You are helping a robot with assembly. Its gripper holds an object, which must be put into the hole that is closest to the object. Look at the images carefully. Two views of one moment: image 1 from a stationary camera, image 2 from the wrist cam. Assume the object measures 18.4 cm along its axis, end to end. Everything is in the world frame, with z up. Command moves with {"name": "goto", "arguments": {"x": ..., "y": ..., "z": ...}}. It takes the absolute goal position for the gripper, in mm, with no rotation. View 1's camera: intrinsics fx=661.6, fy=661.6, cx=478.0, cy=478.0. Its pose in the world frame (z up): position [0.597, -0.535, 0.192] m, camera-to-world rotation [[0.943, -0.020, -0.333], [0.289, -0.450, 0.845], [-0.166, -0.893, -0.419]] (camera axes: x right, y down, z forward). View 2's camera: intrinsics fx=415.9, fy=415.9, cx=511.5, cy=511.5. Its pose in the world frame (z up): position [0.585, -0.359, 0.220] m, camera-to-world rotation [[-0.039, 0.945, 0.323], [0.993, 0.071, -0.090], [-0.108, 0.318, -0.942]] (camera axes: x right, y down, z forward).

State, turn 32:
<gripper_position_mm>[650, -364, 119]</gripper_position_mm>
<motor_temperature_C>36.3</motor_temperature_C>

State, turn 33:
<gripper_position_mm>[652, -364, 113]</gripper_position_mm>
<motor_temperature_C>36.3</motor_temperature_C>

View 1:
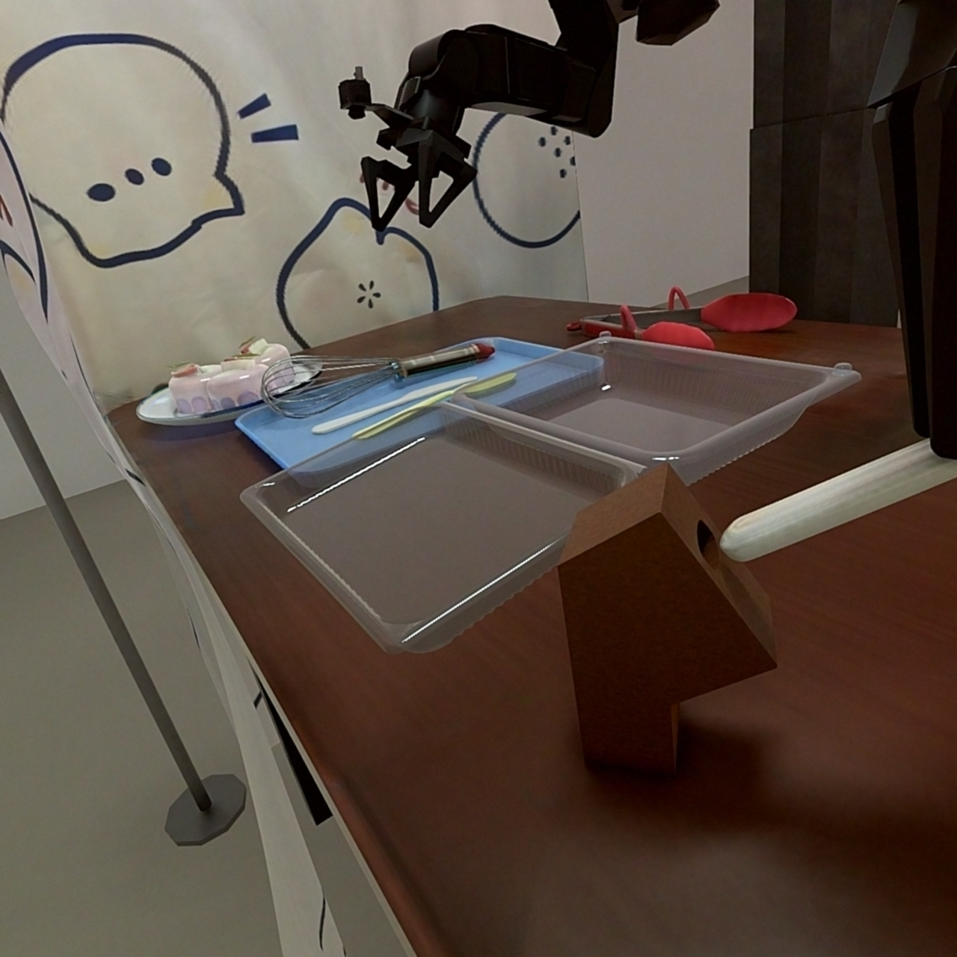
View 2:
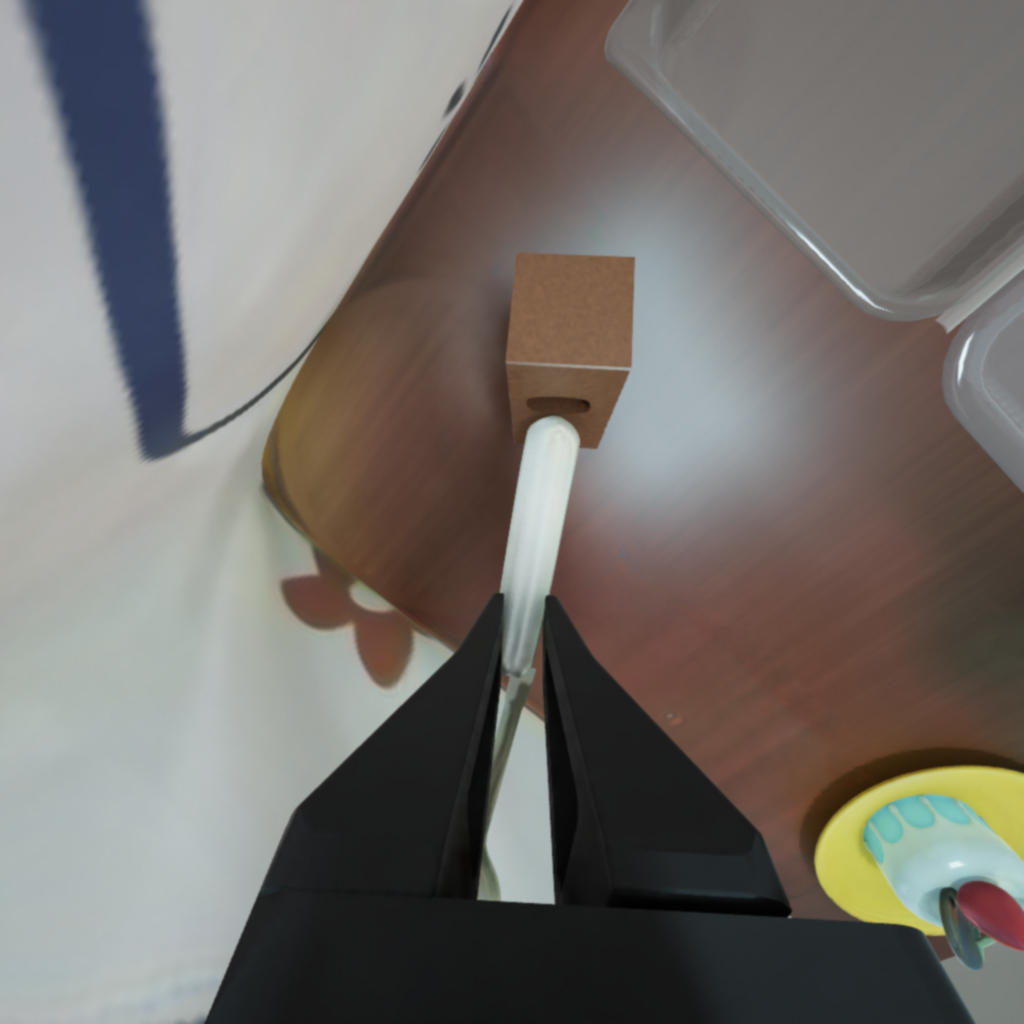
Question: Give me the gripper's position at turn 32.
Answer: [650, -364, 119]
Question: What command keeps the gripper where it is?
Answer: {"name": "goto", "arguments": {"x": 652, "y": -364, "z": 113}}
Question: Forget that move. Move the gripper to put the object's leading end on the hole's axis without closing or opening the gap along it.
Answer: {"name": "goto", "arguments": {"x": 651, "y": -364, "z": 115}}
